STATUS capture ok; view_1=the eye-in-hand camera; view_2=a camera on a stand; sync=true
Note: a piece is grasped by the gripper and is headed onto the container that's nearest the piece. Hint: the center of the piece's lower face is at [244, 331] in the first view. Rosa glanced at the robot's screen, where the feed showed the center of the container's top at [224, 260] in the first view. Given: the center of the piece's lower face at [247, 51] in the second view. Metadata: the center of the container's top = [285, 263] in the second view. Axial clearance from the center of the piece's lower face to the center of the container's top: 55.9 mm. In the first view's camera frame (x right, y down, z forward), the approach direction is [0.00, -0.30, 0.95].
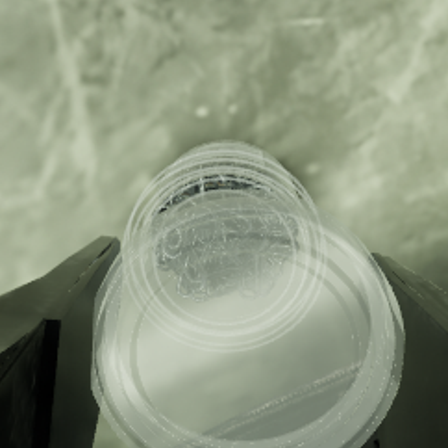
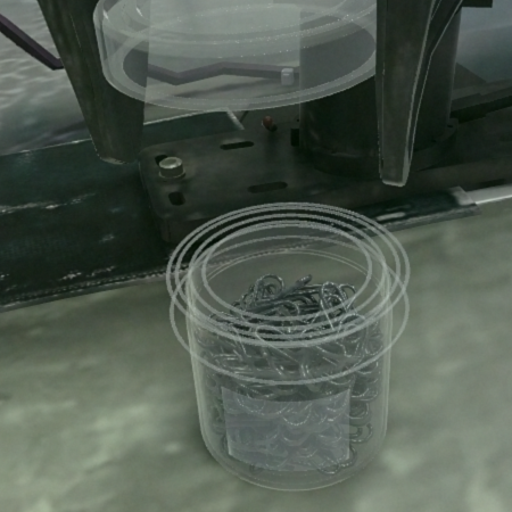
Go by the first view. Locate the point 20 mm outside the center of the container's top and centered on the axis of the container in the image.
[223, 287]

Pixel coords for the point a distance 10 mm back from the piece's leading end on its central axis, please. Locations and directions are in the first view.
[245, 355]

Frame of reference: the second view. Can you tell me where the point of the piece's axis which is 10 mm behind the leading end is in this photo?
[243, 1]

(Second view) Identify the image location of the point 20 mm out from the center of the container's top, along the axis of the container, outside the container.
[282, 193]

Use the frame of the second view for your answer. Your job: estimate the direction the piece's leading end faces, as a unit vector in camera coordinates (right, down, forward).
[0.10, 0.82, 0.56]

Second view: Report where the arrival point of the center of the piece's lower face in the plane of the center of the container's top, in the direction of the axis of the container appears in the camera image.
[262, 274]

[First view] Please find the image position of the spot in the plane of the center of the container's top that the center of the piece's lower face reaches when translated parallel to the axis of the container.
[240, 243]

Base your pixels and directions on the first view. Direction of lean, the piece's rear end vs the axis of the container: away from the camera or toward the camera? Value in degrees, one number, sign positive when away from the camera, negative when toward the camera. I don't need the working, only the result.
0

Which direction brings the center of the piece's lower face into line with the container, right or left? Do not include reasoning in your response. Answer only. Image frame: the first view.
Left

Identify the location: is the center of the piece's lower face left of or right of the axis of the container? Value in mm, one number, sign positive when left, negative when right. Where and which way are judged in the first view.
-5

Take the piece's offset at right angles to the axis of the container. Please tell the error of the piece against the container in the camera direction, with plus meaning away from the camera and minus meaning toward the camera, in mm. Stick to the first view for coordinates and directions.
-5 mm

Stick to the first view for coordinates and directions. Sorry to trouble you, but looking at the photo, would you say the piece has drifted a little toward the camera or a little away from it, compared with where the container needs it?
toward
